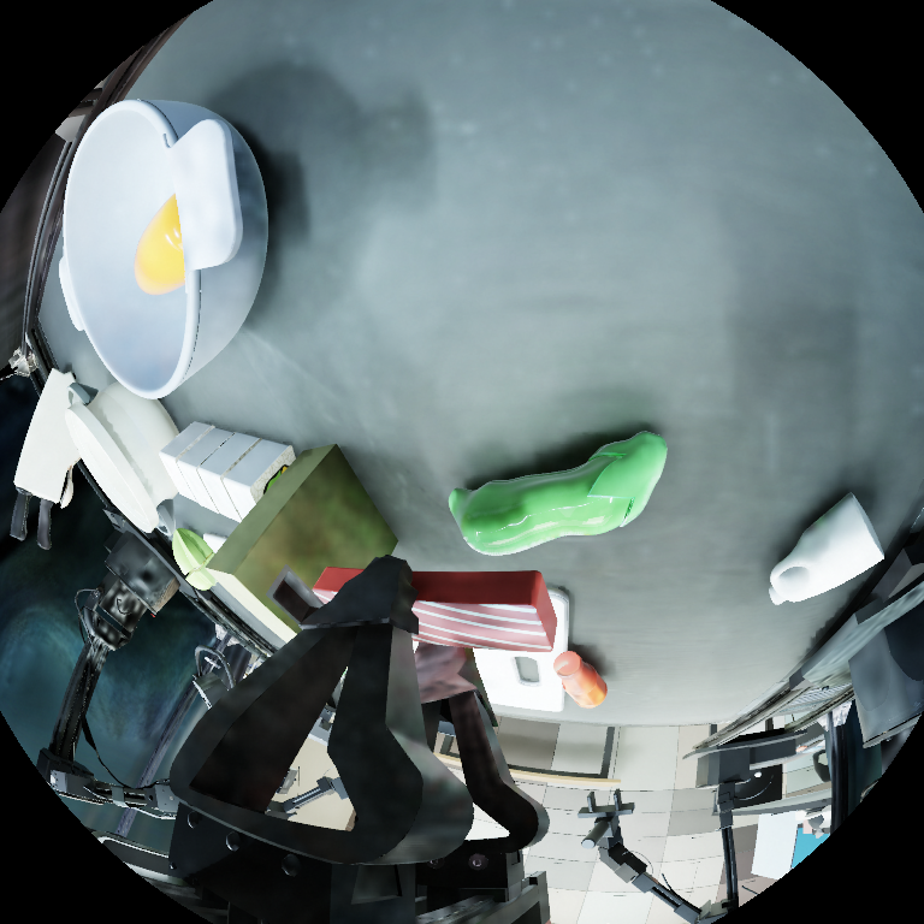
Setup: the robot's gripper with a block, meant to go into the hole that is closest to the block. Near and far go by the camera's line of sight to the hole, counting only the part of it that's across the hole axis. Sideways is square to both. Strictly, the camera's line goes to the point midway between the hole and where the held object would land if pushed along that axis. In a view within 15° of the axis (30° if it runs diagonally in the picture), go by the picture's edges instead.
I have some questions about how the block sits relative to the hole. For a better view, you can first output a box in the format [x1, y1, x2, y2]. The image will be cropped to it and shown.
[100, 400, 590, 890]
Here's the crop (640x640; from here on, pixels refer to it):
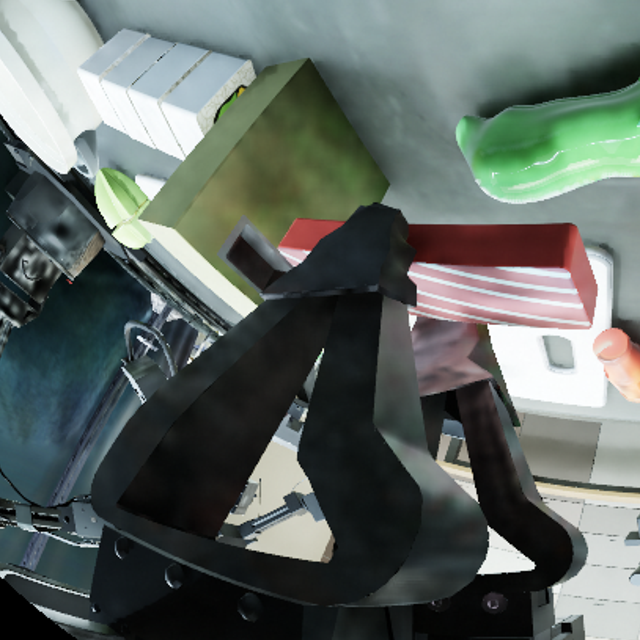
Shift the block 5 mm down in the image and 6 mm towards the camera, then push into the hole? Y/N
No. That move goes the wrong way. Move the block 5 mm down in the image and 6 mm away from the camera. Then slide it straight in.
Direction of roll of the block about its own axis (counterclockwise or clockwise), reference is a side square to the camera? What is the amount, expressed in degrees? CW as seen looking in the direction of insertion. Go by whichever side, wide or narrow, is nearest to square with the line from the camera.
clockwise, 31°
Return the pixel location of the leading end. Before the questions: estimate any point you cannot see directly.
(311, 260)
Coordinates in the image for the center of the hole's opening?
(263, 266)
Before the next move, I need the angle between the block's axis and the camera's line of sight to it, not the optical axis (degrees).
44°
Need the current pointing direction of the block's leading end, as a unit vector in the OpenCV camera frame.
[-0.89, 0.13, 0.44]
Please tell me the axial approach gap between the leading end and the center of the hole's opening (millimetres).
27 mm
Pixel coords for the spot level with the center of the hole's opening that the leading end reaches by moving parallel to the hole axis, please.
(252, 249)
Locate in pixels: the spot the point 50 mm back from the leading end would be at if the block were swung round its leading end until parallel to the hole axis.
(471, 280)
